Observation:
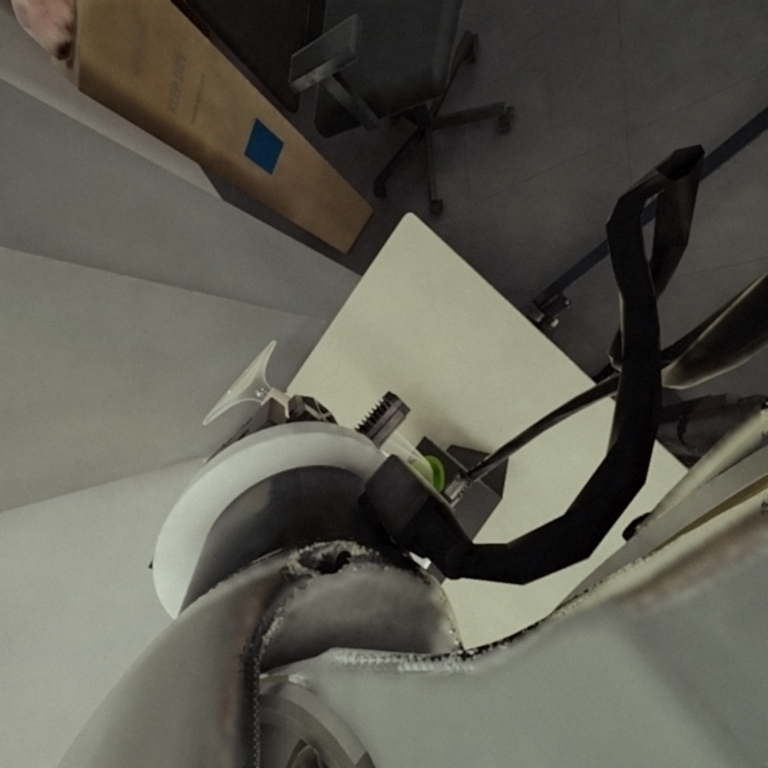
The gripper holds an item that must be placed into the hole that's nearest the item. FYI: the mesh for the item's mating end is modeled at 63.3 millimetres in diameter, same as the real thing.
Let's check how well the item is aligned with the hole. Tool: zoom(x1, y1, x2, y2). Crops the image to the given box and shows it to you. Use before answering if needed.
zoom(150, 300, 470, 620)
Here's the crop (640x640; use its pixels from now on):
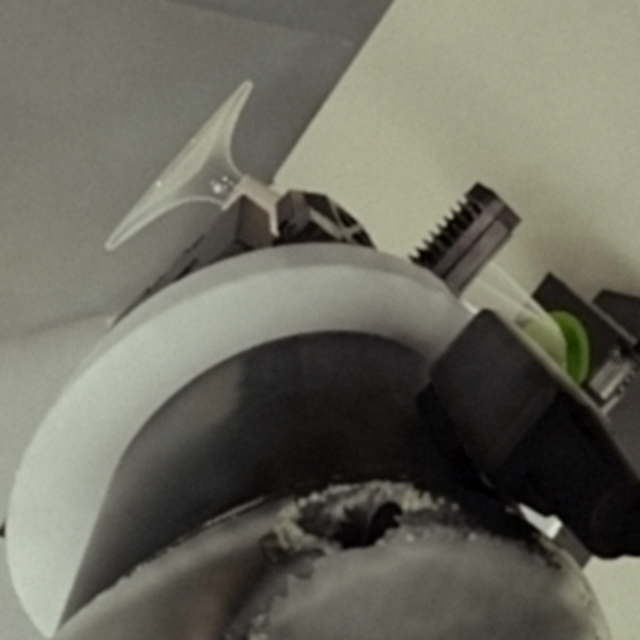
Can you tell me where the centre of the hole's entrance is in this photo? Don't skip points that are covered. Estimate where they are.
[534, 378]
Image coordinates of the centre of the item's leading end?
[519, 369]
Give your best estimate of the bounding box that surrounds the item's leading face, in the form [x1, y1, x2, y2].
[478, 314, 566, 432]
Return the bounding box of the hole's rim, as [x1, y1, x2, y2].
[492, 319, 581, 446]
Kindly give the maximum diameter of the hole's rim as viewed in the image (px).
135 px
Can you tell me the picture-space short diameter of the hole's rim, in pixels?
76 px
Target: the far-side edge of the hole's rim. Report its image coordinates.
[505, 359]
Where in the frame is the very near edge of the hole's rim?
[570, 401]
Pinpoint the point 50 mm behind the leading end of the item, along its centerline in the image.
[448, 324]
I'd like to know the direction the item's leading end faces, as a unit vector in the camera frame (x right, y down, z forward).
[0.70, 0.58, 0.41]
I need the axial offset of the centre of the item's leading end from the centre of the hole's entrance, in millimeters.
9.1 mm
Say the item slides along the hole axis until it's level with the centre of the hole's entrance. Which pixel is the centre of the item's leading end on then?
[533, 377]
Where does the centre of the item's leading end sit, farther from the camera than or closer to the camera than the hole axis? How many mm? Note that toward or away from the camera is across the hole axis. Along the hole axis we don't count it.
farther, 0.7 mm
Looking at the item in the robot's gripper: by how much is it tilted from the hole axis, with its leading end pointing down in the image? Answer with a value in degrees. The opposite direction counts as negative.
-1
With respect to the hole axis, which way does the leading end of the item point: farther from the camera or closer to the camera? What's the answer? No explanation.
farther
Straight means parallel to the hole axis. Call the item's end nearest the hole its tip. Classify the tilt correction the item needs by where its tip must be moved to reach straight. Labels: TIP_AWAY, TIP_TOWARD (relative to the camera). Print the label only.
TIP_TOWARD
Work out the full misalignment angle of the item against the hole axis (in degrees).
10 degrees
